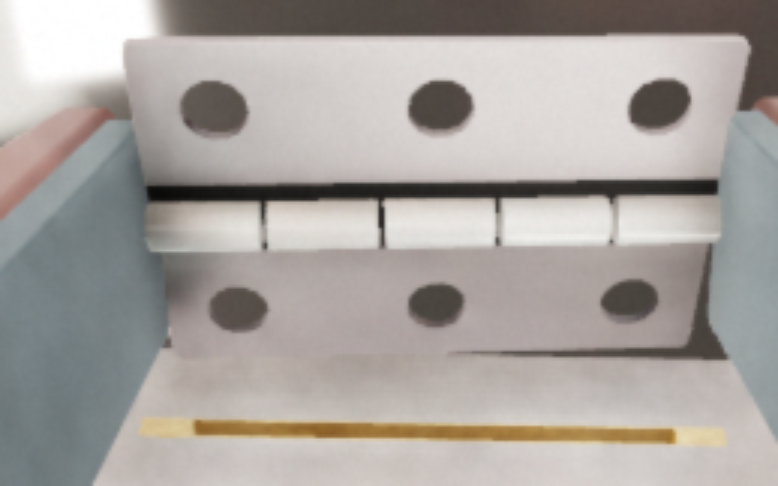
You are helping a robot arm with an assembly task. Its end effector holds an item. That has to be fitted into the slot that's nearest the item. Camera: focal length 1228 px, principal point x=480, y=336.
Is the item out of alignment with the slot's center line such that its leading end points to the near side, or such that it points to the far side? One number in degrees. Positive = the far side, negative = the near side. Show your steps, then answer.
Leading end at x=435, y=349
30 mm back along its center line: x=441, y=72
If it were straight, that would be at x=442, y=88
The difference has a component of 17.0 px to the far side
At about 7.43 px/mm, that's 17.0 / 7.43 = 2.3 mm
Its rear end leans asin(2.3 / 30) = 4° that way, so its leading end points to the near side
Answer: -4

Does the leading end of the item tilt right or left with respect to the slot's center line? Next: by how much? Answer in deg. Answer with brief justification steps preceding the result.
Leading end at x=435, y=349
30 mm back along its center line: x=441, y=72
If it were straight, that would be at x=442, y=88
The difference has a component of 1.2 px left
At about 12.73 px/mm, that's 1.2 / 12.73 = 0.1 mm
Its rear end leans asin(0.1 / 30) = 0° that way
Answer: 0°

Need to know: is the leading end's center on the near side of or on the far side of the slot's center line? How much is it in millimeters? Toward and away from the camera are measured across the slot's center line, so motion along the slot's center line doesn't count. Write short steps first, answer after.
Leading end at x=435, y=349, slot at x=435, y=432
Gap along the axis ≈ 12.3 mm
Pushed straight in, it lands at x=433, y=430
Its miss has a component of 1.7 px to the far side
Scale that way ≈ 7.58 px/mm
Offset = 1.7 / 7.58 = 0.2 mm
Answer: Far side, 0.2 mm

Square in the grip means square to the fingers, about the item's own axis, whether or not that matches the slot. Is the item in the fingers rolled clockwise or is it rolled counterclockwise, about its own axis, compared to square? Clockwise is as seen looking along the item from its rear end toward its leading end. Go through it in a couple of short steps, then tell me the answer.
Across its leading end, its midline runs from x=174, y=355 to x=686, y=343
Square in the fingers, that would run from x=176, y=348 to x=688, y=350
So it's rolled about 2° counterclockwise
Answer: Counterclockwise

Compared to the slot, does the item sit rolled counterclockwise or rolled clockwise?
Counterclockwise

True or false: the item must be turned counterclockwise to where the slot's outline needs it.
False
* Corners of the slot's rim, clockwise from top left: x=192, y=420, x=674, y=428, x=677, y=443, x=189, y=435
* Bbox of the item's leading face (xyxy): [174, 339, 687, 360]
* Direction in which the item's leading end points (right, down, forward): [-0.04, 0.74, 0.67]
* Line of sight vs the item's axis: 47°
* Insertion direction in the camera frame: [-0.04, 0.69, 0.73]
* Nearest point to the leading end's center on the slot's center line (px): x=438, y=351
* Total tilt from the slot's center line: 4°
